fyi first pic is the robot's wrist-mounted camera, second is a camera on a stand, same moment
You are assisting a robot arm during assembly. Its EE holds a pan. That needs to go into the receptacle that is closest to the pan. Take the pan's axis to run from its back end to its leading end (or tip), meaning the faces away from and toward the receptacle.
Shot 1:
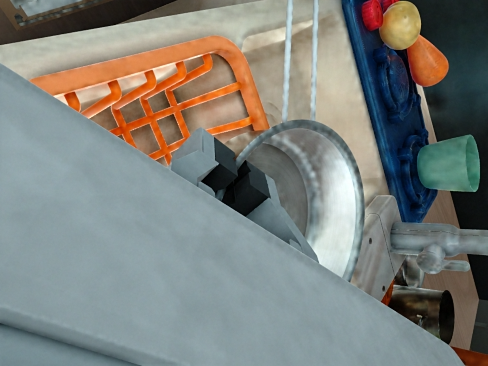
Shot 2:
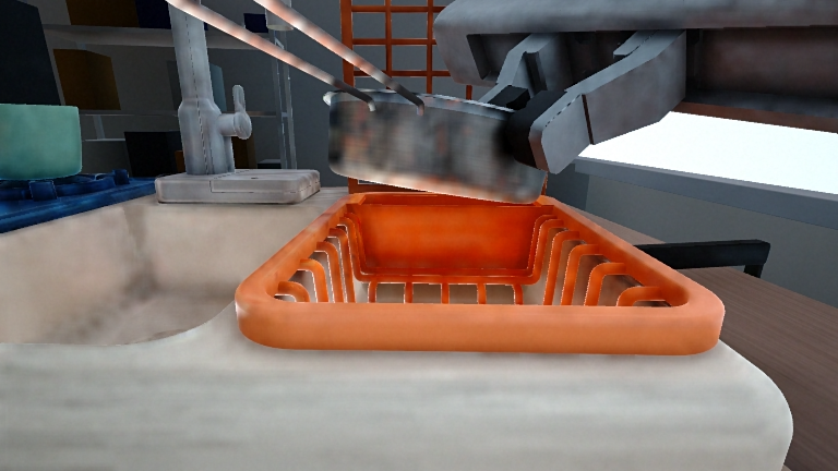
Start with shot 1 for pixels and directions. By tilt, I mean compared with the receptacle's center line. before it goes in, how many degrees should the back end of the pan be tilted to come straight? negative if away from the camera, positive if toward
-3°
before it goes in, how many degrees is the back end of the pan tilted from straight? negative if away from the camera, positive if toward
+3°
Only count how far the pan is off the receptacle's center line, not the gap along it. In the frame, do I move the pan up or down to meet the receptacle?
up
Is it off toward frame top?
No
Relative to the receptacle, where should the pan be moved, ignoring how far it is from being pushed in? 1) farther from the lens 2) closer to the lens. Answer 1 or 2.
2
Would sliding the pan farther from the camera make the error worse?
Yes
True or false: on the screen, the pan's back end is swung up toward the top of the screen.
False
